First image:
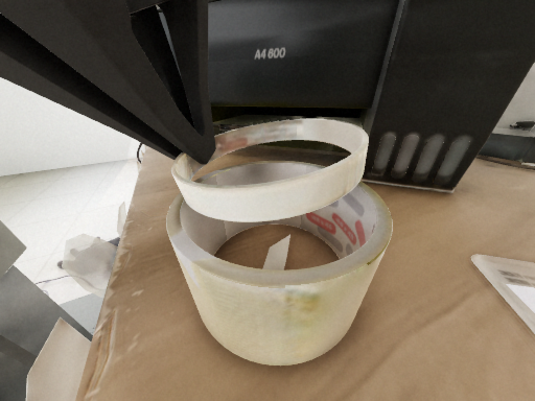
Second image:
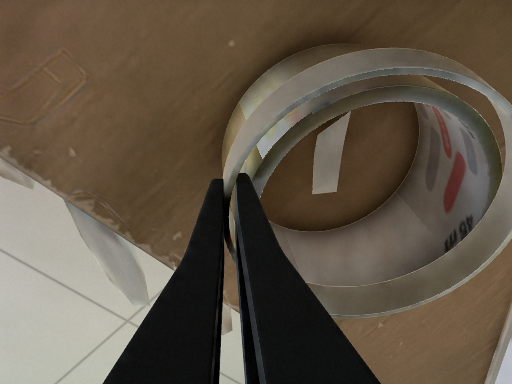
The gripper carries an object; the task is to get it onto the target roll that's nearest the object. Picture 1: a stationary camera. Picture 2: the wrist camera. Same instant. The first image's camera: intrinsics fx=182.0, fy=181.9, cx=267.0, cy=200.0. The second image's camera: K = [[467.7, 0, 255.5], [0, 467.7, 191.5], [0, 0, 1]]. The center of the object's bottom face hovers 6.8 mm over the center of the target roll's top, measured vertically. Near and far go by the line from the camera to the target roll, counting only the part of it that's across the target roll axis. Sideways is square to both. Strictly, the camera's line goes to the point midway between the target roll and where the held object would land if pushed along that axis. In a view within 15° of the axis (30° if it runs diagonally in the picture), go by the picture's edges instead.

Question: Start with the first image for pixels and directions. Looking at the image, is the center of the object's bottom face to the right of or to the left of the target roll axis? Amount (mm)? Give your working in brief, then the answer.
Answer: Leading end at [269, 165], target roll at [276, 193]
Gap along the axis ≈ 6.8 mm
Pushed straight on, it lands at [269, 178]
Its miss has a component of 6.9 px to the left
Scale that way ≈ 2.07 px/mm
Offset = 6.9 / 2.07 = 3.3 mm
Final answer: Left, 3.3 mm
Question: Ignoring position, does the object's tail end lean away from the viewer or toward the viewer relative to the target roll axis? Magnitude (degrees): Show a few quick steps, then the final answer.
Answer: If it were straight, the object would be seen about 69° from end-on
It's seen about 67° from end-on
Its tail end leans 69 - 67 = 2° toward the viewer, so its leading end points away from the viewer
Final answer: Toward, 2°
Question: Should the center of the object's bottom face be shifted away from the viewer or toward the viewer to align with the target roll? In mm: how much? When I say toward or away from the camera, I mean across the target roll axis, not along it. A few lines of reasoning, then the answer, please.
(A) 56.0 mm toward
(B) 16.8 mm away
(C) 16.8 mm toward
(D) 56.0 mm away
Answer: The first image: leading end at [269, 165], target roll at [276, 193]
The second image: leading end at [365, 190], target roll at [374, 218]
Let g be the gap along the axis, d the offset away from the first image's camera, and s the offset to the right in the first image
s ≈ -3.3 mm
In the first image it looks 14.1 mm out along the axis: 0.87 g + 0.49 d + 0.01 s = 14.1
In the second image it looks -8.1 mm out along the axis: 0.66 g - 0.7 d + 0.26 s = -8.1
Solving: g = 6.8 mm, d = 16.8 mm
Final answer: C
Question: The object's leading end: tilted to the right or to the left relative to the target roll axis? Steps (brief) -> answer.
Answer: Leading end at [269, 165]
10 mm back along its center line: [266, 146]
If it were straight, that would be at [269, 145]
The difference has a component of 2.9 px to the left
At about 2.11 px/mm, that's 2.9 / 2.11 = 1.4 mm
Its tail end leans asin(1.4 / 10) = 8° that way, so its leading end points to the right
Final answer: Right
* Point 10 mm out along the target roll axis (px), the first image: [276, 173]
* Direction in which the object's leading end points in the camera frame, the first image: [0.15, 0.82, 0.55]
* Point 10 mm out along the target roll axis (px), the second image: [386, 236]
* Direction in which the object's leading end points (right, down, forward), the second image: [-0.05, -0.58, 0.82]
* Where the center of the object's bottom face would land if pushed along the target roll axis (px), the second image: [357, 179]
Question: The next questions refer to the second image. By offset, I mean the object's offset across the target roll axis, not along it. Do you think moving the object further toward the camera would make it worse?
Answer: Yes
